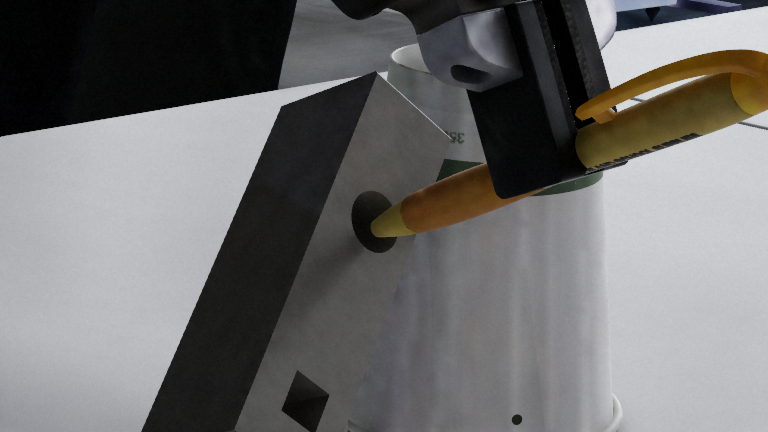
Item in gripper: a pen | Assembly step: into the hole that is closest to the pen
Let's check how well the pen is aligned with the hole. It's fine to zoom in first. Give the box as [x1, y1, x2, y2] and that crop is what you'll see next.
[280, 130, 480, 330]
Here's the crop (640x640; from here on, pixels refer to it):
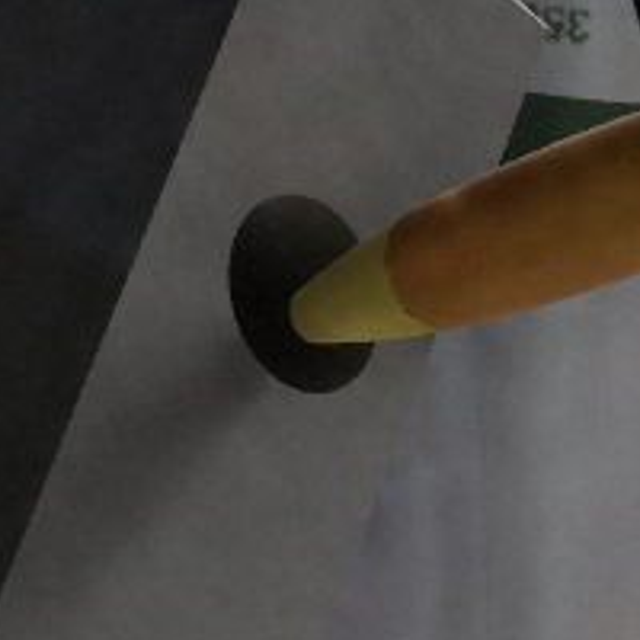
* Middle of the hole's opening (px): [304, 293]
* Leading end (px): [311, 315]
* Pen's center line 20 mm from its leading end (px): [475, 254]
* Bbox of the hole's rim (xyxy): [228, 193, 379, 393]
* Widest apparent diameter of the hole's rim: 204 px
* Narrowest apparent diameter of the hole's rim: 145 px
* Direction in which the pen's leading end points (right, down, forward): [-0.59, 0.22, 0.78]
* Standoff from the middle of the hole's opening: 1 mm
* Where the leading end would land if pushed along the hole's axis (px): [298, 319]
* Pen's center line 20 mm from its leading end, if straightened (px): [500, 261]
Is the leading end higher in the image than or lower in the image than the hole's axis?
Lower
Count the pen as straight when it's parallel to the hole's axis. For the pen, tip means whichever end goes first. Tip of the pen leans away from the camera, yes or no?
Yes
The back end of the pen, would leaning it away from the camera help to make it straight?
Yes
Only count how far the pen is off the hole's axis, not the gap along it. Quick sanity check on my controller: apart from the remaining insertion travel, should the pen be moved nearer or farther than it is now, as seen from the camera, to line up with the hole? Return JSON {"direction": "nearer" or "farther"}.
{"direction": "farther"}
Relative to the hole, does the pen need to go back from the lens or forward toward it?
Back from the lens, 1 mm.
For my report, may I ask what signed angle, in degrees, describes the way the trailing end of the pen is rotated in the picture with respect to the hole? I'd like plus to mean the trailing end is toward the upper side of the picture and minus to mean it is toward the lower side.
+3°
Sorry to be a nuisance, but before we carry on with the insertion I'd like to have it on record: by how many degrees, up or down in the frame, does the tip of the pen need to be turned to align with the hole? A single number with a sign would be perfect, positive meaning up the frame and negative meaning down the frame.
+3°
